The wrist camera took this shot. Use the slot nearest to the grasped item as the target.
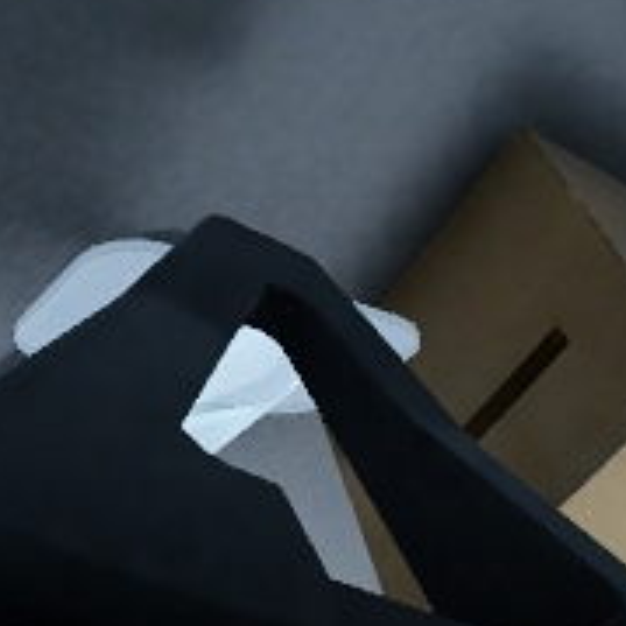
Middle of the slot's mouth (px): [487, 416]
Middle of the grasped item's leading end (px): [364, 378]
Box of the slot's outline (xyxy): [411, 323, 570, 500]
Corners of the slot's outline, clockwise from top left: [557, 323], [570, 343], [420, 500], [411, 480]
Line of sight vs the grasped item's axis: 53°
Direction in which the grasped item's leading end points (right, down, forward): [0.88, 0.21, 0.43]
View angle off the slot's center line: 46°
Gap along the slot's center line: 16.9 mm
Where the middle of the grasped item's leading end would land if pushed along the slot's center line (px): [452, 405]
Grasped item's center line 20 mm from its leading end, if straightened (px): [243, 341]
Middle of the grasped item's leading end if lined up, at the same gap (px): [398, 388]

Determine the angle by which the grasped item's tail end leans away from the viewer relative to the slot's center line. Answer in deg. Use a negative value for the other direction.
0

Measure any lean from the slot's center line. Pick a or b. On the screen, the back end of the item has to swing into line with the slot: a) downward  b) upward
b

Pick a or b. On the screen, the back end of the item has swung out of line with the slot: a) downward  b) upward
a

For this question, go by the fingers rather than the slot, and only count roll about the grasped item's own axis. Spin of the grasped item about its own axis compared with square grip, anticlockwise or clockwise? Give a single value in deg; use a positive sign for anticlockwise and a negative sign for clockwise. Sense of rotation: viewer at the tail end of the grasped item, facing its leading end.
-22

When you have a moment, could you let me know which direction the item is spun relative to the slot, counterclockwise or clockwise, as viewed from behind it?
Clockwise

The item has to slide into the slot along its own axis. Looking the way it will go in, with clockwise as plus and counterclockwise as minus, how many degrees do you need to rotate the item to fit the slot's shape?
-23°

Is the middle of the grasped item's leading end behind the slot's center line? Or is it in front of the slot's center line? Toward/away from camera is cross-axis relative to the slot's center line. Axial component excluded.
Behind
